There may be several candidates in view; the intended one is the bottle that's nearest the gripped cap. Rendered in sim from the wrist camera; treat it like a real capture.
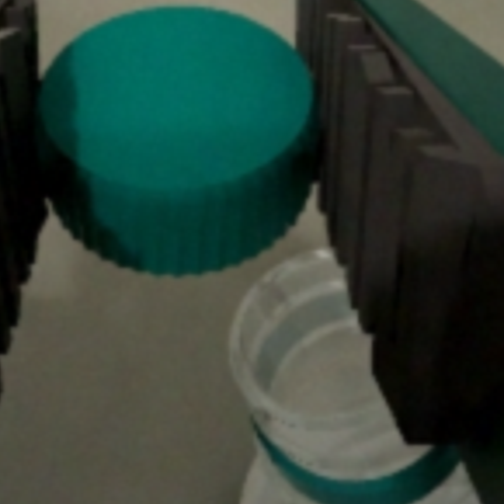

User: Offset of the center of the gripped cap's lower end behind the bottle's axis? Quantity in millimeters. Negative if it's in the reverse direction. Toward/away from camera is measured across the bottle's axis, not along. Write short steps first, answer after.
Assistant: Bottom at (178, 157), bottle at (325, 322)
Gap along the axis ≈ 30.4 mm
Pushed straight on, it lands at (264, 329)
Its miss has a component of 20.1 px away from the viewer
Scale that way ≈ 6.08 px/mm
Offset = 20.1 / 6.08 = 3.3 mm
So: +3.3
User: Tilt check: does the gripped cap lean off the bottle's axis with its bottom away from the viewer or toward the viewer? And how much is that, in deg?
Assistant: Away, 18°
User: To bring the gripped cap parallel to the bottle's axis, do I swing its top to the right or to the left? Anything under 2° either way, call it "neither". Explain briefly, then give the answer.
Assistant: Bottom at (178, 157)
10 mm back along its center line: (174, 96)
If it were straight, that would be at (144, 89)
The difference has a component of 25.8 px to the right
At about 8.89 px/mm, that's 25.8 / 8.89 = 2.9 mm
Its top leans asin(2.9 / 10) = 17° that way, so its bottom points to the left
So: Left
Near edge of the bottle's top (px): (375, 415)
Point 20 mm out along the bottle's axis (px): (274, 209)
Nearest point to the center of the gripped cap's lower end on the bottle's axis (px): (244, 142)
